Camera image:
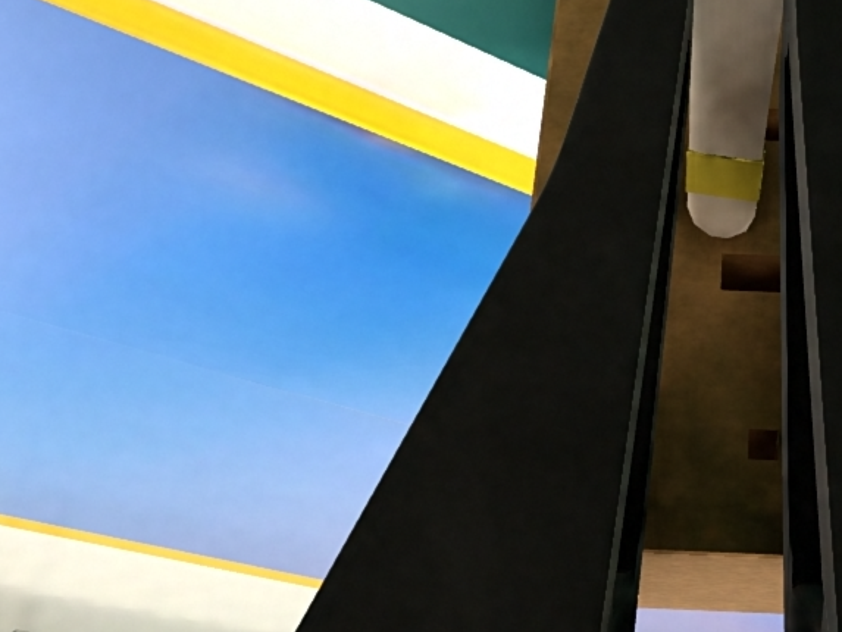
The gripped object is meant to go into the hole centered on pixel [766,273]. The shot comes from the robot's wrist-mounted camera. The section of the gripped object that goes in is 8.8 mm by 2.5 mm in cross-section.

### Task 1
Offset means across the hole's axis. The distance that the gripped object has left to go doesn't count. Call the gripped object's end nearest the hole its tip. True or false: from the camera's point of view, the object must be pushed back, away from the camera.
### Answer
False
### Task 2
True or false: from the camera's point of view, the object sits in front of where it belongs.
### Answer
False
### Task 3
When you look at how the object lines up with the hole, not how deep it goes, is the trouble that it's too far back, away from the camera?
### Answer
Yes
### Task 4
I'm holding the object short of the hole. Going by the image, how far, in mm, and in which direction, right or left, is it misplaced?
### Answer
6.0 mm, left
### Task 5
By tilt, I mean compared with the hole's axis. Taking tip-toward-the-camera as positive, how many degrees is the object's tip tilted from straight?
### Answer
4 degrees
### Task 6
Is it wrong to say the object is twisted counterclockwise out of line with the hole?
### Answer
Yes
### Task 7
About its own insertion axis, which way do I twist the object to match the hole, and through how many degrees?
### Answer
Counterclockwise, through 6 degrees.
